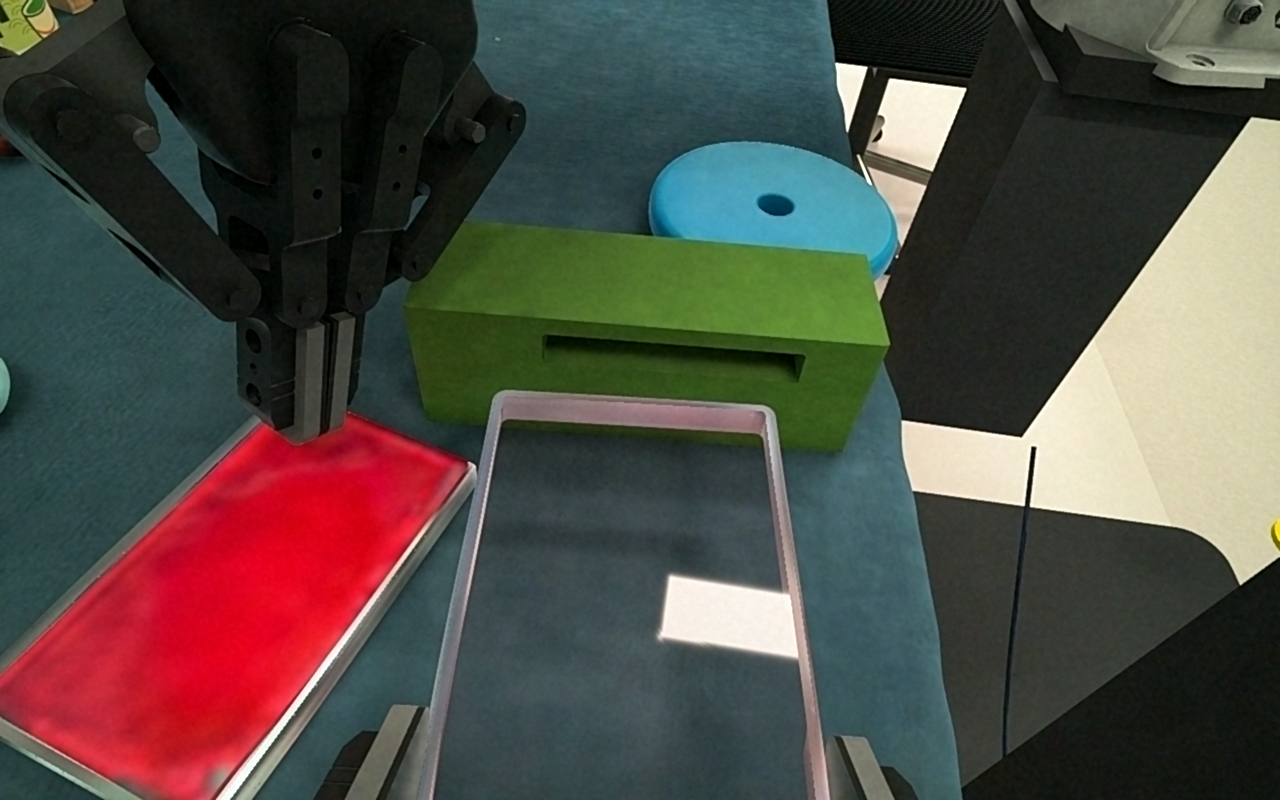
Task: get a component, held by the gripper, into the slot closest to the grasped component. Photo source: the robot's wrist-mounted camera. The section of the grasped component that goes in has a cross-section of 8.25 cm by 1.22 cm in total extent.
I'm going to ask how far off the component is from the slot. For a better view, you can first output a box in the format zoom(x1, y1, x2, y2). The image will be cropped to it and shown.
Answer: zoom(150, 10, 940, 800)
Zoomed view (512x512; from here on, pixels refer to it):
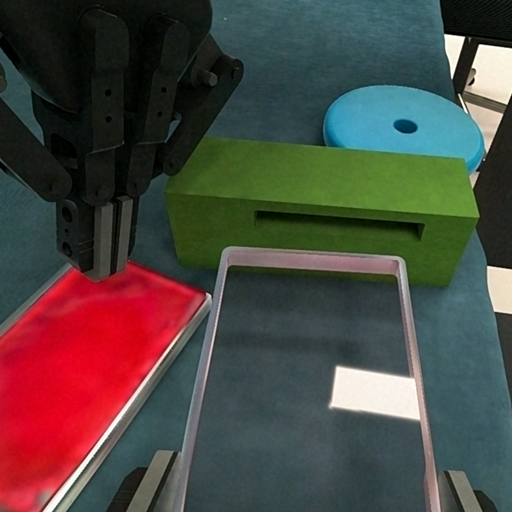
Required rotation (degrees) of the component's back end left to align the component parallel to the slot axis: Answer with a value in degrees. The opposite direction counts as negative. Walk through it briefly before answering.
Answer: Leading end at [313, 258]
50 mm back along its center line: [311, 353]
If it were straight, that would be at [308, 353]
The difference has a component of 2.8 px right
At about 2.55 px/mm, that's 2.8 / 2.55 = 1.1 mm
Its back end leans asin(1.1 / 50) = 1° that way, so its leading end points left
Final answer: 1
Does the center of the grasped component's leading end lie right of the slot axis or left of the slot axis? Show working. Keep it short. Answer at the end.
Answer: Leading end at [313, 258], slot at [338, 226]
Gap along the axis ≈ 22.1 mm
Pushed straight in, it lands at [315, 224]
Its miss has a component of 23.3 px left
Scale that way ≈ 2.04 px/mm
Offset = 23.3 / 2.04 = 11.4 mm
Final answer: left
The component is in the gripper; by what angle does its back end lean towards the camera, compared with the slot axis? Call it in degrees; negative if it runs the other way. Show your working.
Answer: If it were straight, the component would be seen about 49° from end-on
It's seen about 48° from end-on
Its back end leans 49 - 48 = 1° towards the camera, so its leading end points away from the camera
Final answer: 1
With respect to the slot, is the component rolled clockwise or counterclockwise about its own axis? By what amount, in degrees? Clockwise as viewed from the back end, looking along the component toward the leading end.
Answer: 0°
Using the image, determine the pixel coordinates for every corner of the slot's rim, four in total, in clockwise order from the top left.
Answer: [253, 209], [426, 223], [419, 241], [254, 228]
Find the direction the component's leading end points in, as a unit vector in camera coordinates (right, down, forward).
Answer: [0.02, -0.74, 0.67]
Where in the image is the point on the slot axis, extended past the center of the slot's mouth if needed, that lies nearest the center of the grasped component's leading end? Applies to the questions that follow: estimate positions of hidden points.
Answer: [338, 260]
